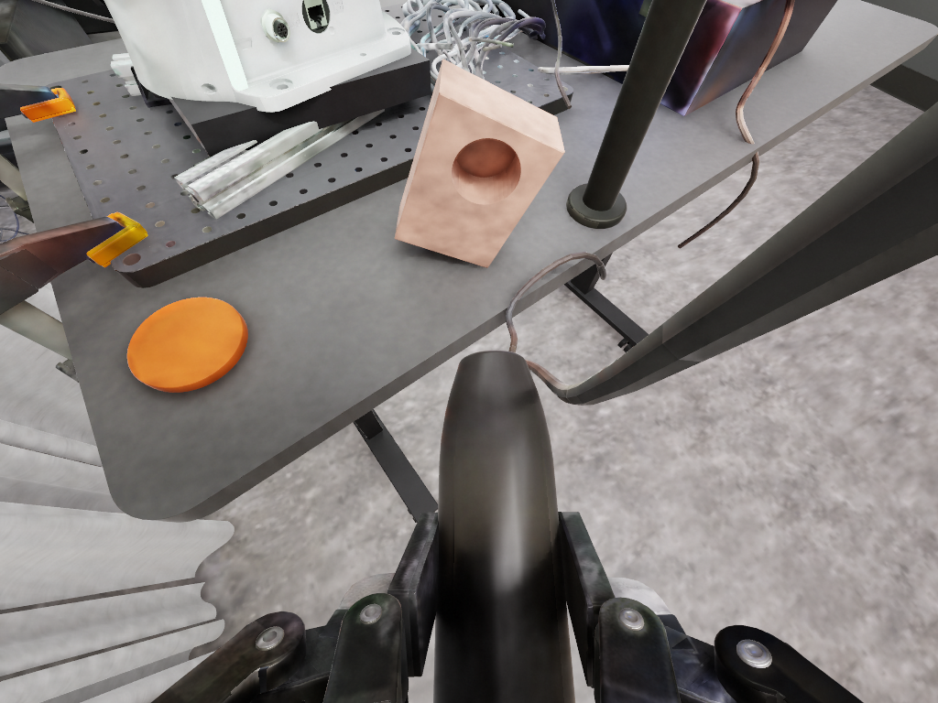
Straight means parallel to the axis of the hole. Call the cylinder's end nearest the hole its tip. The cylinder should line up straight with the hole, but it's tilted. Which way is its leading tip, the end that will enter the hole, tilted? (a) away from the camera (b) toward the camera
b

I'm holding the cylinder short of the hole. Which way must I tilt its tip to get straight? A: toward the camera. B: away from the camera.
B

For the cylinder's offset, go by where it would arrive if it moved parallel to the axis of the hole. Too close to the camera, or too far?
Too close.
